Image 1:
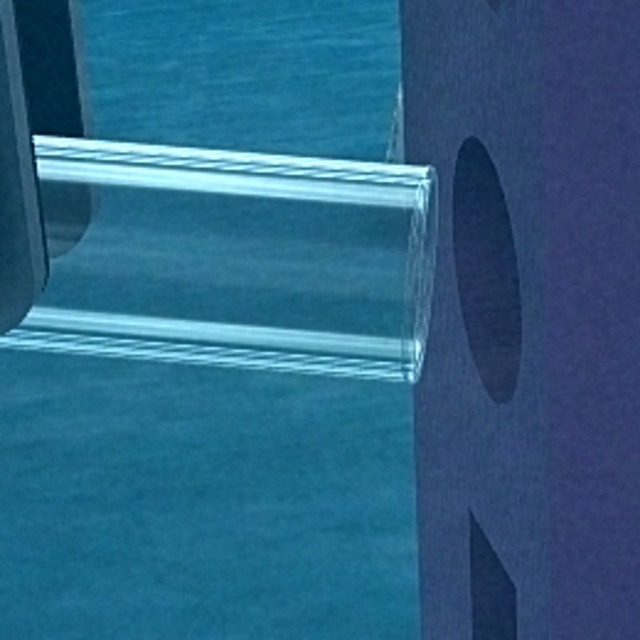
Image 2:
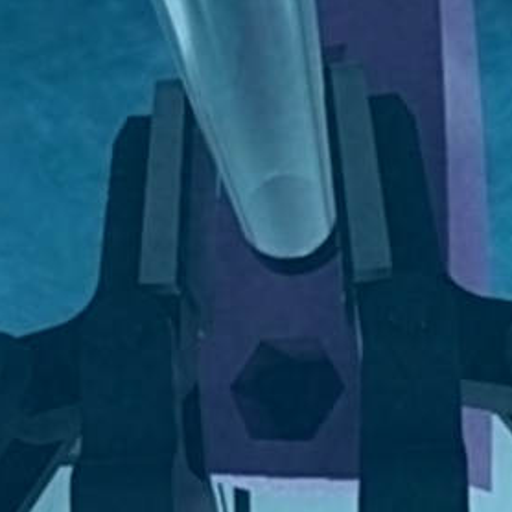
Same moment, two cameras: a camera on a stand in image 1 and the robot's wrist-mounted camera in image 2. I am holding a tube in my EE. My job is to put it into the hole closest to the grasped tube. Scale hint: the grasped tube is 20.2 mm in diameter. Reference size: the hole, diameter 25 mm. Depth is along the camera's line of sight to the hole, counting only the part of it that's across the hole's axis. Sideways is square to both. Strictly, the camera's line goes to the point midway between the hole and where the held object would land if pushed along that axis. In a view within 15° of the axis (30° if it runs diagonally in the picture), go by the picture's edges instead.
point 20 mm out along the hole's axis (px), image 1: [273, 298]
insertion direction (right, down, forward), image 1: [0.98, -0.13, 0.16]
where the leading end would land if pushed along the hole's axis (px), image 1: [486, 268]

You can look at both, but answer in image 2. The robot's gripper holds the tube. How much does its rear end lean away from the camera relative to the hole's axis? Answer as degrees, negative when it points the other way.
-17

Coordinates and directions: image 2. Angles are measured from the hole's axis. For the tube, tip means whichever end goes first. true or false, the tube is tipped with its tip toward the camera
false
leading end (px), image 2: [287, 213]
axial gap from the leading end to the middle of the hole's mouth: 5.6 mm
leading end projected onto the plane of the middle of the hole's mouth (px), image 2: [297, 223]
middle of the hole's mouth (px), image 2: [299, 221]

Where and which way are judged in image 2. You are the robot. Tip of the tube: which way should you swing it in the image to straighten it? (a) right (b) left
a

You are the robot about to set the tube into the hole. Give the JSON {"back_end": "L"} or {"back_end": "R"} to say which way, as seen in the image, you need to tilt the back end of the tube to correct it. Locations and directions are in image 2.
{"back_end": "L"}

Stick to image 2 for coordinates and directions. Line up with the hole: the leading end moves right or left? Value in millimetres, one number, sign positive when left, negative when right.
-0.6
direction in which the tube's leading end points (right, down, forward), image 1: [0.99, 0.09, -0.10]
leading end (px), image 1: [427, 276]
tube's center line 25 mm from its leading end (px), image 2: [276, 169]
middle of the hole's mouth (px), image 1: [485, 271]
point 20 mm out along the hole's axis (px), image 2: [260, 183]

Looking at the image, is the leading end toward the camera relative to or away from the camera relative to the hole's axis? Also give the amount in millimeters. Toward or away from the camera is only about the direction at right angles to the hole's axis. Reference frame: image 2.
0.1 mm toward
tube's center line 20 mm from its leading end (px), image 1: [212, 258]
